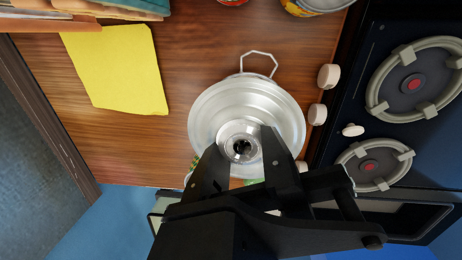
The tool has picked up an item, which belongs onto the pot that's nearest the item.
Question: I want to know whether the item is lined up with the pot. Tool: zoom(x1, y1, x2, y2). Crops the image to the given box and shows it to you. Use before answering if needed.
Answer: zoom(130, 0, 380, 250)
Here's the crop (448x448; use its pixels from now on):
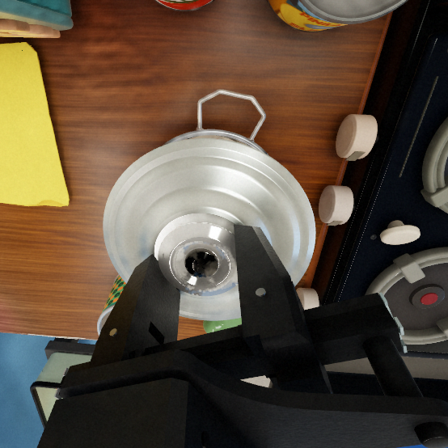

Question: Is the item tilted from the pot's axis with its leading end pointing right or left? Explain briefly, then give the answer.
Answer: Leading end at (204, 243)
10 mm back along its center line: (202, 255)
If it were straight, that would be at (204, 255)
The difference has a component of 1.6 px left
At about 2.42 px/mm, that's 1.6 / 2.42 = 0.7 mm
Its rear end leans asin(0.7 / 10) = 4° that way, so its leading end points right
Answer: right

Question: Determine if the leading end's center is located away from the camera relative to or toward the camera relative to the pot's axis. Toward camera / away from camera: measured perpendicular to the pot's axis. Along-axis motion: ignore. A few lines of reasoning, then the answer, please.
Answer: Leading end at (204, 243), pot at (207, 206)
Gap along the axis ≈ 68.6 mm
Pushed straight on, it lands at (205, 185)
Its miss has a component of 21.0 px toward the camera
Scale that way ≈ 1.41 px/mm
Offset = 21.0 / 1.41 = 14.9 mm
Answer: toward

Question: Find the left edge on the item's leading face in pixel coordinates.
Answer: (105, 238)
